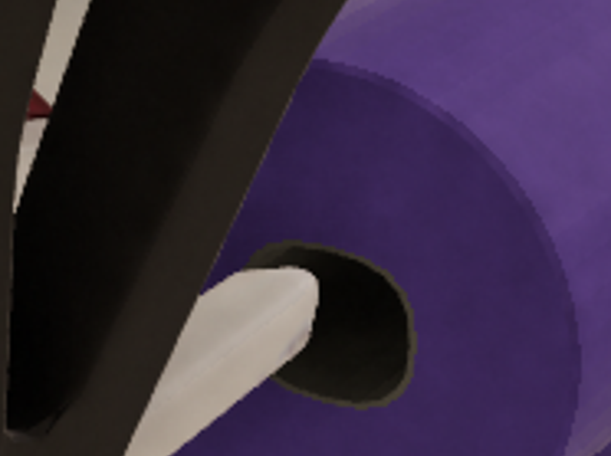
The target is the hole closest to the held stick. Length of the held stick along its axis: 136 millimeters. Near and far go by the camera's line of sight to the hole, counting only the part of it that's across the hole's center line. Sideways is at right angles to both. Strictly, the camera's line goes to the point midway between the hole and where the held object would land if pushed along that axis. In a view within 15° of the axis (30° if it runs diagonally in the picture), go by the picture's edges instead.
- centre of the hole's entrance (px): (326, 324)
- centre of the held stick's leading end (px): (299, 287)
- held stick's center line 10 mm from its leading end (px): (210, 353)
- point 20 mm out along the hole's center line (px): (153, 447)
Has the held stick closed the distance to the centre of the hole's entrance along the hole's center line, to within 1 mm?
no
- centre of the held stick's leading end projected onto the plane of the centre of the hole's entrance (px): (379, 233)
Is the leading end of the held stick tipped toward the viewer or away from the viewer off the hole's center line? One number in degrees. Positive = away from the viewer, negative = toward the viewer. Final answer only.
-1
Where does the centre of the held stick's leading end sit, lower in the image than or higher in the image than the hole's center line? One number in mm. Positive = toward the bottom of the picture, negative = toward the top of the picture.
-2.6
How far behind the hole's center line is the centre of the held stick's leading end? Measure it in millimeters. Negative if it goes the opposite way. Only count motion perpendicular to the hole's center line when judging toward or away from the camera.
-6.9
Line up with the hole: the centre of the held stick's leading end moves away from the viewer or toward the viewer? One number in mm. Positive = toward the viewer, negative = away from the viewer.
-6.9
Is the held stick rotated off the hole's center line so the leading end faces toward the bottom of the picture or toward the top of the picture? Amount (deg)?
1° up
